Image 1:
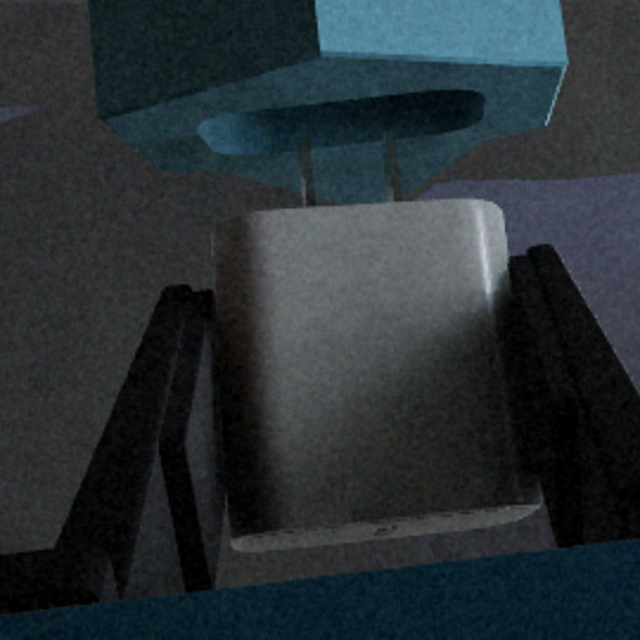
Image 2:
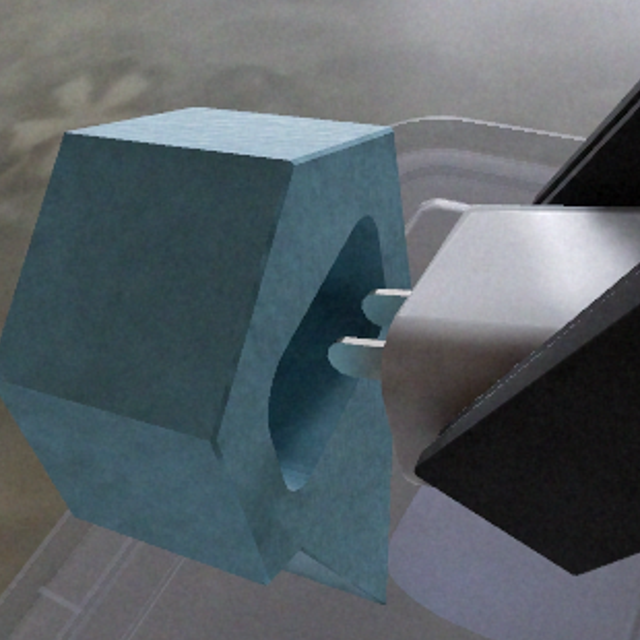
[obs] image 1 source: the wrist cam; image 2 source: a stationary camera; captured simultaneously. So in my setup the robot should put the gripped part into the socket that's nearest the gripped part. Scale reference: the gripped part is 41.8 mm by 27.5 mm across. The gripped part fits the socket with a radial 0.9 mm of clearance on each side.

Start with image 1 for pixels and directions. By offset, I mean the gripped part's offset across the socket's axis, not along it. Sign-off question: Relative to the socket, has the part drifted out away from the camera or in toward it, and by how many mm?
In toward the camera, 6 mm
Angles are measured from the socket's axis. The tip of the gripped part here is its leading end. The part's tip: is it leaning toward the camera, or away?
away
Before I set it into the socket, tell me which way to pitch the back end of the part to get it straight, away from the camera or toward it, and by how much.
Away from the camera by 9°
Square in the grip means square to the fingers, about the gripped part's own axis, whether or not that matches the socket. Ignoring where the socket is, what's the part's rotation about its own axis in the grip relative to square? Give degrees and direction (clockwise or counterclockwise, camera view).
8° clockwise
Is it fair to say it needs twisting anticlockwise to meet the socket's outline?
Yes
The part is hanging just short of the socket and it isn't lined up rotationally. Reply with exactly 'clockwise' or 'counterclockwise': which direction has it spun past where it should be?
clockwise
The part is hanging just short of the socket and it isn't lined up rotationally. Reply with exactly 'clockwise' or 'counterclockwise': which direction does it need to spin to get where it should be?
counterclockwise
